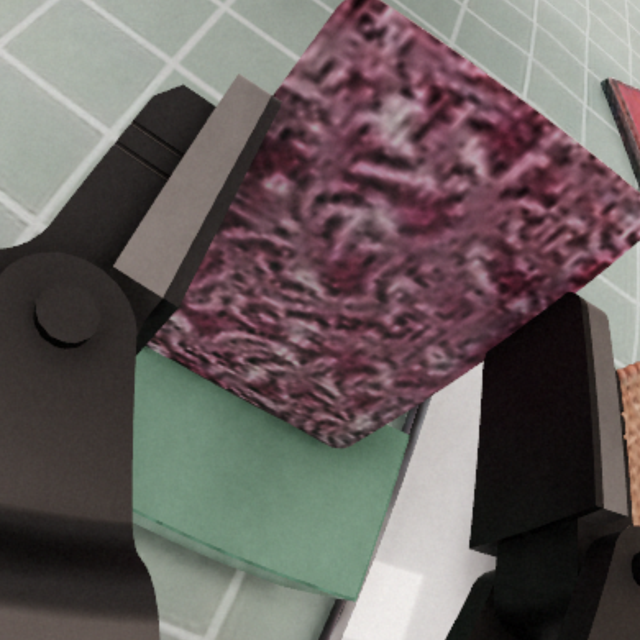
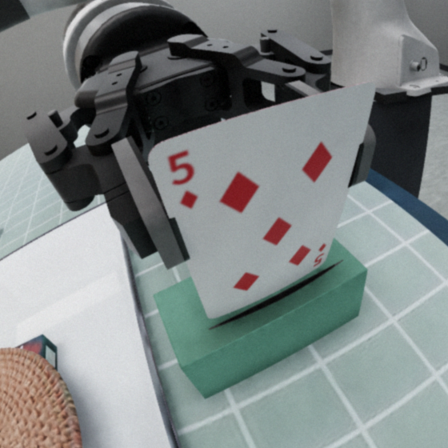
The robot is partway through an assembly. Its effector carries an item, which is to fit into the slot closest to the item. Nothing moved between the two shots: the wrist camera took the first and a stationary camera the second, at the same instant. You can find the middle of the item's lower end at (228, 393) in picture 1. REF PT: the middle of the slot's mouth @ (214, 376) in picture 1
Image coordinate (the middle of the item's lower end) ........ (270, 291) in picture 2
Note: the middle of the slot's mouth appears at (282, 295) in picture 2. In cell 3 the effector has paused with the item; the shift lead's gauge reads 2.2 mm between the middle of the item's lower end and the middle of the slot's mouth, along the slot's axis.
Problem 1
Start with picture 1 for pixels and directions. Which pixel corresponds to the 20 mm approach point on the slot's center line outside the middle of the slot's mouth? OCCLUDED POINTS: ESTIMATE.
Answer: (252, 357)

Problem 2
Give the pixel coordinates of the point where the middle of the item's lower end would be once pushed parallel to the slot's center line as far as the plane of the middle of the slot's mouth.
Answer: (225, 394)

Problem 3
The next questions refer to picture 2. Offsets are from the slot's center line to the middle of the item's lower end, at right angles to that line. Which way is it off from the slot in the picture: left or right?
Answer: Left

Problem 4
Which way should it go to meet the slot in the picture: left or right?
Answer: Right

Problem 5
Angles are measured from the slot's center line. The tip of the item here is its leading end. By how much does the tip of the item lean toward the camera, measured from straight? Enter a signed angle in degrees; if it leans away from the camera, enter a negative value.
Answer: -14°

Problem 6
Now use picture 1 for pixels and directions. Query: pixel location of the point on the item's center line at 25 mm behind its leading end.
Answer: (290, 340)

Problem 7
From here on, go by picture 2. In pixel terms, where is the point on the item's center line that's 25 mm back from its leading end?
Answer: (273, 260)

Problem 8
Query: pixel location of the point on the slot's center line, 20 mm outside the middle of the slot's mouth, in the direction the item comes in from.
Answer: (277, 262)

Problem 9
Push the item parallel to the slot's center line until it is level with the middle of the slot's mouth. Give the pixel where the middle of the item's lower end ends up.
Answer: (271, 295)
